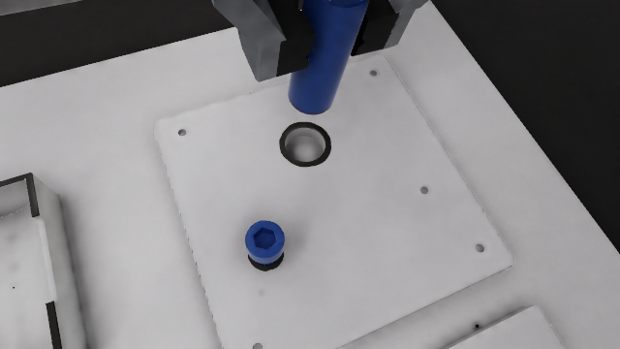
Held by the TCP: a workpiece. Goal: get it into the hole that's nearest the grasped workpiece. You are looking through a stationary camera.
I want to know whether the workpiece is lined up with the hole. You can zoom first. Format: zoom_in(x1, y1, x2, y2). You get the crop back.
zoom_in(170, 0, 430, 260)
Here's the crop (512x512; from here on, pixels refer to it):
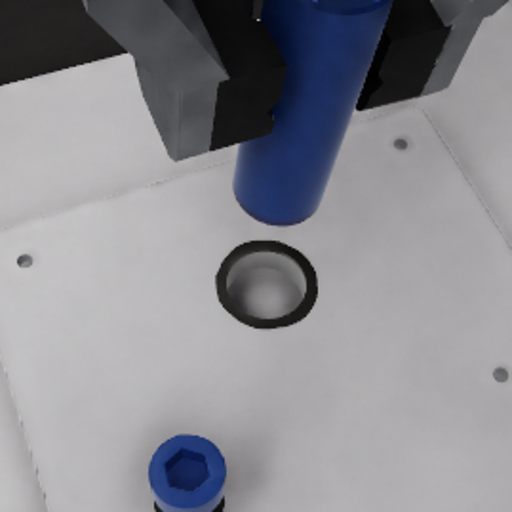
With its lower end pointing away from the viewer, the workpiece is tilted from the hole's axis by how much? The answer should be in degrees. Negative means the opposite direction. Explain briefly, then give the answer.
If it were straight, the workpiece would be seen about 37° from end-on
It's seen about 34° from end-on
Its back end leans 37 - 34 = 3° toward the viewer, so its lower end points away from the viewer
Final answer: +3
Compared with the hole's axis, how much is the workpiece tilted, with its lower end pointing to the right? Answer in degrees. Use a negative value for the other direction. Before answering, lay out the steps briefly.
Lower end at (277, 188)
30 mm back along its center line: (308, 72)
If it were straight, that would be at (292, 61)
The difference has a component of 17.0 px to the right
At about 6.95 px/mm, that's 17.0 / 6.95 = 2.4 mm
Its back end leans asin(2.4 / 30) = 5° that way, so its lower end points to the left
Final answer: -5
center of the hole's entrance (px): (266, 283)
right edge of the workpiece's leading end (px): (322, 195)
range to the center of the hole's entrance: 17.4 cm
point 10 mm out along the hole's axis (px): (269, 258)
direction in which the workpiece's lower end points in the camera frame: [-0.14, 0.38, 0.91]
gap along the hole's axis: 33.1 mm
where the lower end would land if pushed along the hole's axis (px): (266, 282)
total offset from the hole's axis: 0.2 mm
